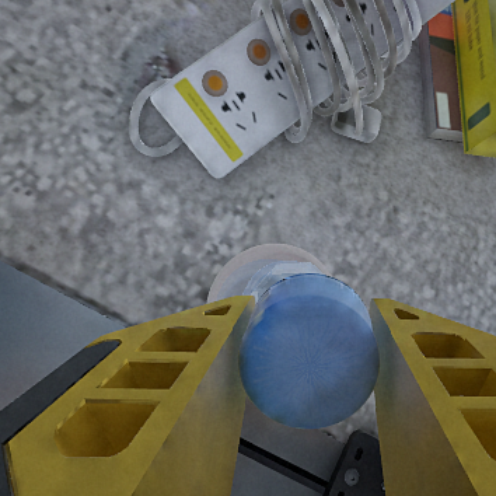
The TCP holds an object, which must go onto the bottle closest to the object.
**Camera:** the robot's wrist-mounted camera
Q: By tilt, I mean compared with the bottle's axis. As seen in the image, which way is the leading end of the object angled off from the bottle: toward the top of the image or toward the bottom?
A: top

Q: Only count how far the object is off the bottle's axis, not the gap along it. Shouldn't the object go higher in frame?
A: Yes

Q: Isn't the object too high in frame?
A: No

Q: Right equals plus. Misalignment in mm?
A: 2.1 mm

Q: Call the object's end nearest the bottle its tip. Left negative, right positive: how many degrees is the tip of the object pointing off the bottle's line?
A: 12°

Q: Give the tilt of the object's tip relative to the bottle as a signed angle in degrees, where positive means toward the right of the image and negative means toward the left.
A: +12°

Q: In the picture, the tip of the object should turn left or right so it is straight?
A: left
